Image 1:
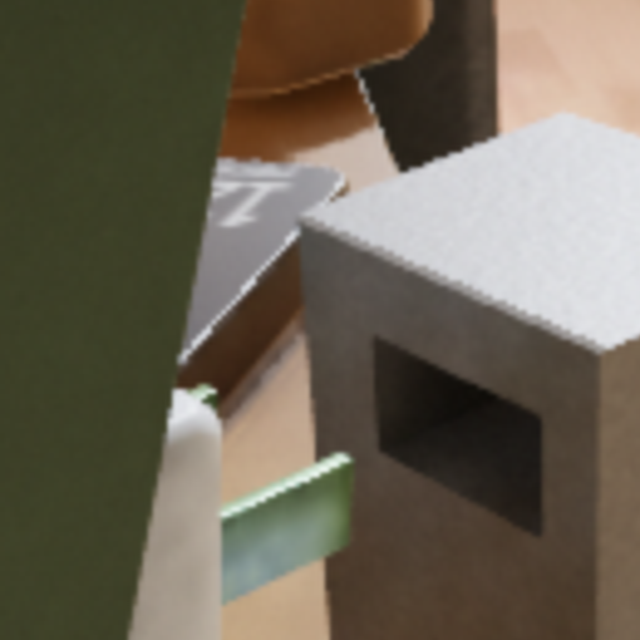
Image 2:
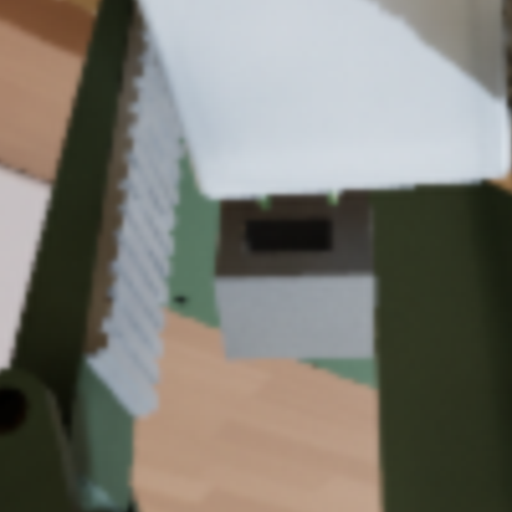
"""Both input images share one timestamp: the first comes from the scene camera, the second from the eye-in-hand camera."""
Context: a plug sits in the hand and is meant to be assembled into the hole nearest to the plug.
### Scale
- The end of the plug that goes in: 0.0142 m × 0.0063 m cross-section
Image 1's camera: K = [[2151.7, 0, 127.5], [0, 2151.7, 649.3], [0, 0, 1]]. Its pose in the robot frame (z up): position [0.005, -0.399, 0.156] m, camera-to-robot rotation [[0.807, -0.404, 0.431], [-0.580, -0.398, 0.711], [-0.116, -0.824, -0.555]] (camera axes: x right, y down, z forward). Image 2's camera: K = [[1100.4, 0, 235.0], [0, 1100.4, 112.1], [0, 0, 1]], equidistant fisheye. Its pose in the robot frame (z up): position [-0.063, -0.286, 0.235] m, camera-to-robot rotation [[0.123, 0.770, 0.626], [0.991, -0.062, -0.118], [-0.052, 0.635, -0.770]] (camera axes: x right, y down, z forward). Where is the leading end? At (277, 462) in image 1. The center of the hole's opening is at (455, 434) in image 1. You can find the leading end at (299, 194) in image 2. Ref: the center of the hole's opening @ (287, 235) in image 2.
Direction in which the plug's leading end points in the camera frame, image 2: [0.20, 0.71, 0.67]
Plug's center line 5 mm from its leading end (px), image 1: (220, 488)
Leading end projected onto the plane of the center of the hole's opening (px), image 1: (424, 397)
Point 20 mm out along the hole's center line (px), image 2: (281, 159)
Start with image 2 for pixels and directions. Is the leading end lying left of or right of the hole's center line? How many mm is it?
Right, 2.9 mm
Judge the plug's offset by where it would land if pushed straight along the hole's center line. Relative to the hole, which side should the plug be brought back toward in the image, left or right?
Left
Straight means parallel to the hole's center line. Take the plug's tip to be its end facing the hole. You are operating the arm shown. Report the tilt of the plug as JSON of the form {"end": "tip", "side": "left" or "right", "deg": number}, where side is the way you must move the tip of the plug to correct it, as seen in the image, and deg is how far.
{"end": "tip", "side": "left", "deg": 7}
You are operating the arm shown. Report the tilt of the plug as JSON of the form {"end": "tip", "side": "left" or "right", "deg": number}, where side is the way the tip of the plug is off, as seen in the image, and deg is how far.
{"end": "tip", "side": "right", "deg": 7}
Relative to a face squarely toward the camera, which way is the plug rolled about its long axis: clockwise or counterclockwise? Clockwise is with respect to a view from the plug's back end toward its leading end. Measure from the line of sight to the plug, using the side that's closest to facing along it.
Clockwise
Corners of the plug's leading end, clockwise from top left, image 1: (205, 383), (356, 459), (352, 546), (205, 466)
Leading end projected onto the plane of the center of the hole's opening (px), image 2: (302, 241)
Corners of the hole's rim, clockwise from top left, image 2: (244, 219), (330, 217), (331, 251), (242, 253)
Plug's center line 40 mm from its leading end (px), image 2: (260, 30)
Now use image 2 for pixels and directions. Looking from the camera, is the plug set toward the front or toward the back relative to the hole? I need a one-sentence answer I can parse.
It is set toward the front.
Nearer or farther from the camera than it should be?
nearer
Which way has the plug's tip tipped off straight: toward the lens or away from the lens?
Away from the lens, by 4°.
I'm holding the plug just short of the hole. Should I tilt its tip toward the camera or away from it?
Toward the camera.
